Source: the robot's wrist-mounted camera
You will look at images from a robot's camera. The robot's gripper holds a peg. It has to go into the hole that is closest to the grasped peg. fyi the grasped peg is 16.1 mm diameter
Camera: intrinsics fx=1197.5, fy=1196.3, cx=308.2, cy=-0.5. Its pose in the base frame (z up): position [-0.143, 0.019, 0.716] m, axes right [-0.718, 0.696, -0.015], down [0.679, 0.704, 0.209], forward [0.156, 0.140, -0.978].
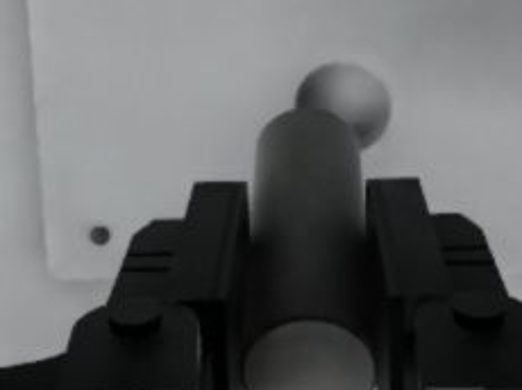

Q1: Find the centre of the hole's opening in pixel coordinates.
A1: [343, 108]

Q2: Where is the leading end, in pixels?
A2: [307, 152]

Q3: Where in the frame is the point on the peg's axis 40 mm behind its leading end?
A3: [308, 320]

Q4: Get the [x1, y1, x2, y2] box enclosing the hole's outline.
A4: [294, 61, 391, 153]

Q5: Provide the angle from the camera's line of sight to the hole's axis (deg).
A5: 17°

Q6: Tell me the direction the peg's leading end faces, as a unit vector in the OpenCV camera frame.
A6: [0.00, -0.40, 0.92]

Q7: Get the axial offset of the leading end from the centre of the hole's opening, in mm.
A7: 29 mm

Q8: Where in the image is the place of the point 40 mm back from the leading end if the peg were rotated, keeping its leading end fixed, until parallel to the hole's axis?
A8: [302, 262]

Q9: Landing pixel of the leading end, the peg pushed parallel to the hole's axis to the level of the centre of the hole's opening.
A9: [310, 97]

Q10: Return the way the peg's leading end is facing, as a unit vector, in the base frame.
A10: [-0.13, -0.16, -0.98]

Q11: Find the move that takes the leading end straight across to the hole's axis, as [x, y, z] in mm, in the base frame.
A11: [-2.9, 5.5, 0.0]

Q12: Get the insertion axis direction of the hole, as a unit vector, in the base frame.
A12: [0.00, 0.00, -1.00]

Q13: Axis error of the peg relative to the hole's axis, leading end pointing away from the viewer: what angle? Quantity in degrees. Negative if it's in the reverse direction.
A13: -12

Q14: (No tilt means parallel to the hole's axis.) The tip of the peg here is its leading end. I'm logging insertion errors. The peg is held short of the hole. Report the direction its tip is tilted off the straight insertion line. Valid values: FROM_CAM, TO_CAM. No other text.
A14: TO_CAM

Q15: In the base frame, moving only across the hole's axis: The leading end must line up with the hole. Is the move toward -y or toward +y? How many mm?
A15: +y, 5 mm

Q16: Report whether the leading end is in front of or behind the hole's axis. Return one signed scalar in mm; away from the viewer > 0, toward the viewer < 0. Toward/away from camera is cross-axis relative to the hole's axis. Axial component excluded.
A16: -2

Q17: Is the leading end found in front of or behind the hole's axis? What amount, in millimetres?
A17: In front, 2 mm

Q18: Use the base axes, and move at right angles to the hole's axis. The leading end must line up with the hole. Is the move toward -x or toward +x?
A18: -x

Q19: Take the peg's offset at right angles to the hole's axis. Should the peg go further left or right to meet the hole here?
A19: right

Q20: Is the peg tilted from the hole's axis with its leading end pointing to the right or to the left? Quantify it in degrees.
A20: Left, 1°
